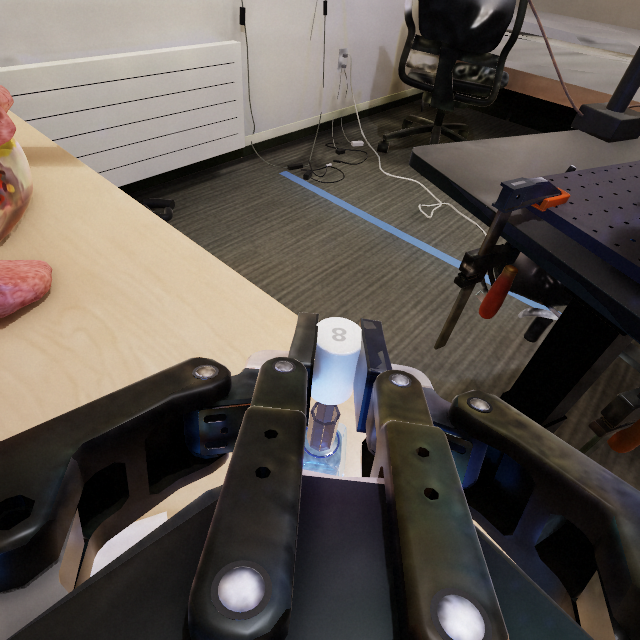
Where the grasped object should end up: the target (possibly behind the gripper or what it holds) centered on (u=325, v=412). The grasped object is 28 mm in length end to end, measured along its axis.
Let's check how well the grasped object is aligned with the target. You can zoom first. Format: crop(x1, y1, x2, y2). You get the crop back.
crop(230, 290, 430, 490)
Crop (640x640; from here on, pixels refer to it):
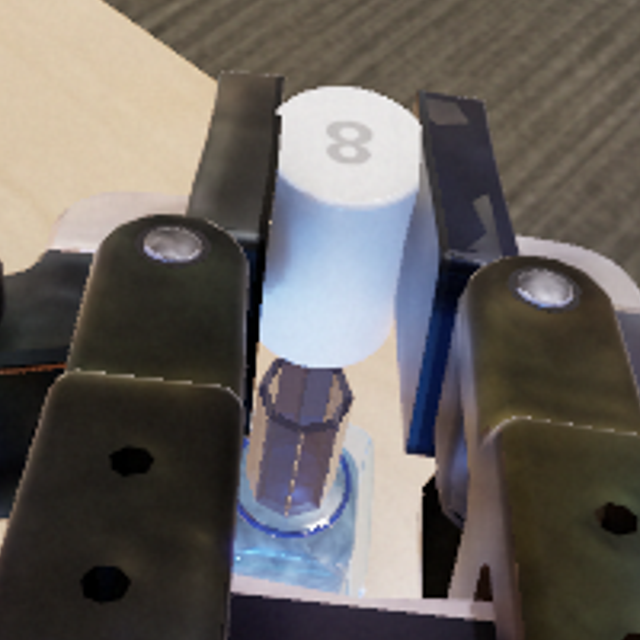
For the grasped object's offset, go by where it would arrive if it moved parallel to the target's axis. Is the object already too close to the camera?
Yes
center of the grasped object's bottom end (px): (318, 304)
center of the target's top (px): (305, 391)
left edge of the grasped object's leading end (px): (243, 289)
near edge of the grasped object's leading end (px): (307, 367)
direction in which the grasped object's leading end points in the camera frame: [-0.10, 0.71, 0.70]
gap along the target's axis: 33.4 mm
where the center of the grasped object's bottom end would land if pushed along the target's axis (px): (292, 449)
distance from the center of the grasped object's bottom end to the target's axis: 9.3 mm
